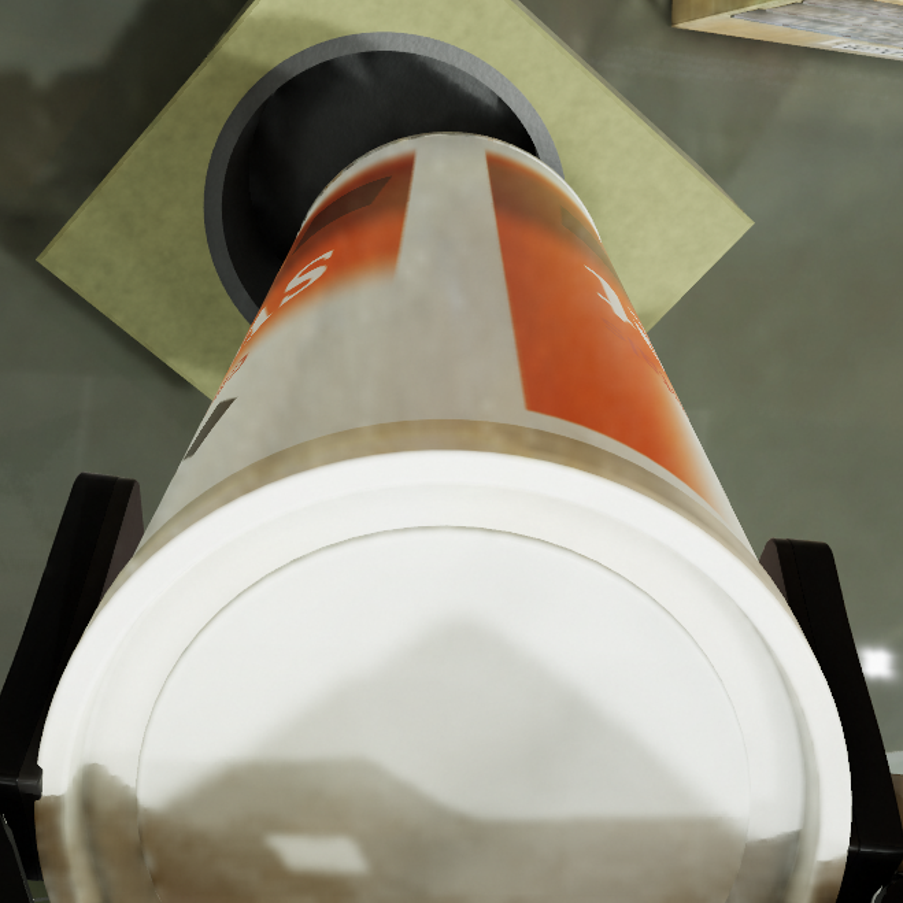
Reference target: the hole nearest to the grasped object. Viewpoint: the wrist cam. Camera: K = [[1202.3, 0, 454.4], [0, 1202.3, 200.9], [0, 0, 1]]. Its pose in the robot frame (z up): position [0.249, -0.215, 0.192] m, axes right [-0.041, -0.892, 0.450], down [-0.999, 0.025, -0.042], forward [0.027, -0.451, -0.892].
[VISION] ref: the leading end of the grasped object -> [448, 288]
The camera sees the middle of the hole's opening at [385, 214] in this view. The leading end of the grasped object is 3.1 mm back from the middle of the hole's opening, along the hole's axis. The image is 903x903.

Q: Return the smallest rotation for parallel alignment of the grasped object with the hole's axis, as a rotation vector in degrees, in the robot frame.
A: [0, -1, 1]
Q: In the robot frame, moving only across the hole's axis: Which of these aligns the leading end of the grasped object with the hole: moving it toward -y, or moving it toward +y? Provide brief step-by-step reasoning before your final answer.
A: Move to the right ≈ -16.5 mm, along [-0.14, -0.90, 0.42]
Move further from the camera ≈ -15.9 mm, along [-0.96, 0.01, -0.30]
y: -16.5 × -0.9 + -15.9 × 0.01 = 14.7 mm
Answer: +y
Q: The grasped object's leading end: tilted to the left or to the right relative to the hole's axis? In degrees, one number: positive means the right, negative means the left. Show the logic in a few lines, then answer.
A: Leading end at [448, 288]
50 mm back along its center line: [447, 360]
If it were straight, that would be at [447, 366]
The difference has a component of 0.8 px to the left
At about 5.03 px/mm, that's 0.8 / 5.03 = 0.2 mm
Its back end leans asin(0.2 / 50) = 0° that way
Answer: 0
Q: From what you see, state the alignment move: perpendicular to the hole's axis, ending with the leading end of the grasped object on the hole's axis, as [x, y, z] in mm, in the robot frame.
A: [17.4, 14.7, -2.2]
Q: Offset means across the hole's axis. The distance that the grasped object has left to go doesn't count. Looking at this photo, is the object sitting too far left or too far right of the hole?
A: It's sitting too far right.
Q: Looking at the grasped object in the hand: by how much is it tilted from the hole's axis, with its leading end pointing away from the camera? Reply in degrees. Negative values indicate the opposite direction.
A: 1
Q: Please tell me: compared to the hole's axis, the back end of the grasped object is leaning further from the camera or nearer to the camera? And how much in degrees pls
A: Nearer, 1 degree
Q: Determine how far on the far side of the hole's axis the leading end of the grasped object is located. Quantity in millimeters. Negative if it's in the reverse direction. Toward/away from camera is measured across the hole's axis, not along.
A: 15.9
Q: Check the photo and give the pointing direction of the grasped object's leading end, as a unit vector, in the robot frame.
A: [0.24, -0.44, -0.86]
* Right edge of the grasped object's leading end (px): [605, 303]
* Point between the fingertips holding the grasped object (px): [454, 488]
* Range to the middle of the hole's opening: 28.7 cm
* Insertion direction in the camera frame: [0.00, -0.24, 0.97]
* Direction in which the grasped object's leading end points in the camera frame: [0.00, -0.22, 0.98]
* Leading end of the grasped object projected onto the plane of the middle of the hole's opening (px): [448, 284]
